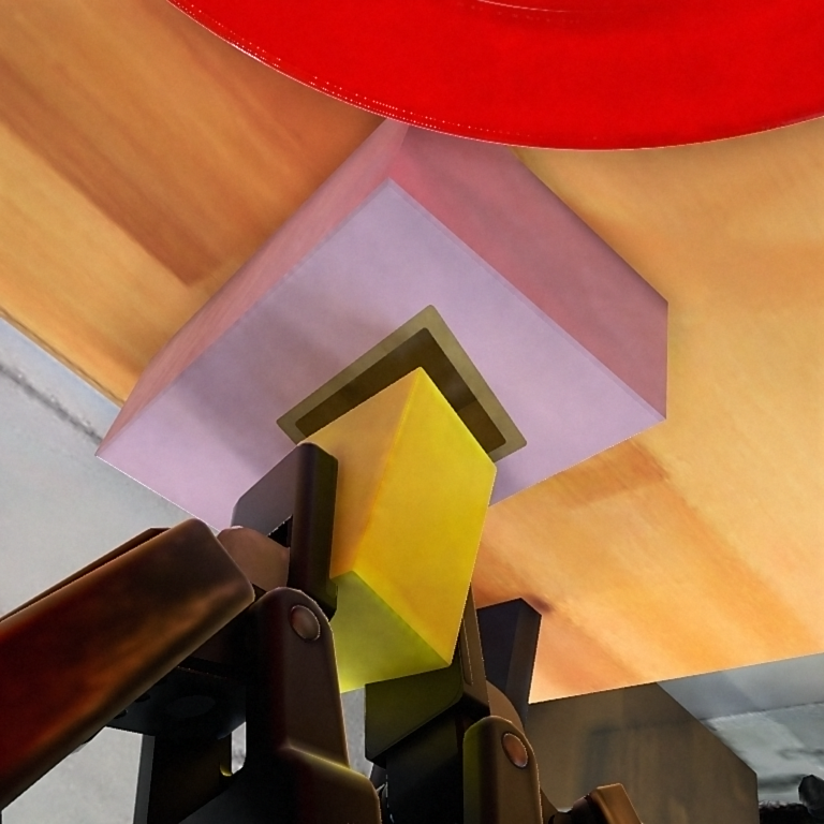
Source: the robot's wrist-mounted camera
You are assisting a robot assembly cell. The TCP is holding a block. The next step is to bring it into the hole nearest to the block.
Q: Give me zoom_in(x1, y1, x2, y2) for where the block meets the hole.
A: zoom_in(210, 140, 700, 630)
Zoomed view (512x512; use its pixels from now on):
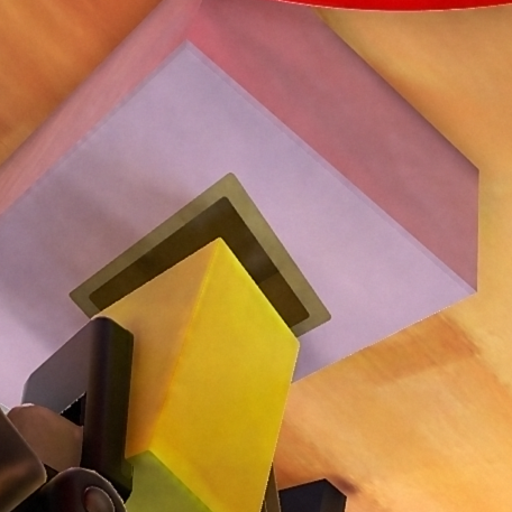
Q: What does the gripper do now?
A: Swing the block's back end 4° nearer to the camera, pivoting on its leading end. Then push it straight in.
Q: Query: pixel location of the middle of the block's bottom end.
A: [193, 329]
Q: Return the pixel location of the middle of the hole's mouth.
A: [196, 306]
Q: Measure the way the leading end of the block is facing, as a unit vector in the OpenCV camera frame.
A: [0.25, -0.75, 0.61]
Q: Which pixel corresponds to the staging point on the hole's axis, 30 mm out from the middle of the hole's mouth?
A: [156, 441]
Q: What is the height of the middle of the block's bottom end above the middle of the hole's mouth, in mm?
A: 5.0
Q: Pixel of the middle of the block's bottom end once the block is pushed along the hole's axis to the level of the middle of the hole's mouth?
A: [198, 309]
